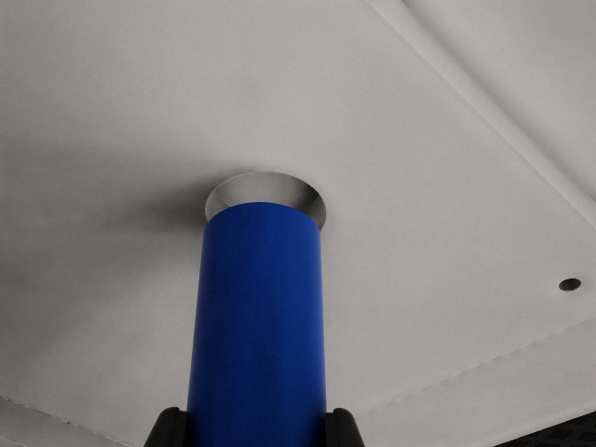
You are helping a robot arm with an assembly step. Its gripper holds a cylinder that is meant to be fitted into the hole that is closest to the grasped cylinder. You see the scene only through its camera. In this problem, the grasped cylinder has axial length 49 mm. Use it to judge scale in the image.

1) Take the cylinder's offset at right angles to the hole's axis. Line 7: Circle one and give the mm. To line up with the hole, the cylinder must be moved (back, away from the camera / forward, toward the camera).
Back, away from the camera, 2.0 mm
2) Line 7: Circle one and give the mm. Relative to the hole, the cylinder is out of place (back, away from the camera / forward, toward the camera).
Forward, toward the camera, 2.0 mm
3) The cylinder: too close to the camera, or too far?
Too close
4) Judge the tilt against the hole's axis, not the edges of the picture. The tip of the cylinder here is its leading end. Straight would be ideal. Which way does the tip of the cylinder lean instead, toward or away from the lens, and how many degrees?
Toward the lens, 3°
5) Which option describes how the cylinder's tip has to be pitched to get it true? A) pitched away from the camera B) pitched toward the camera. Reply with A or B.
A
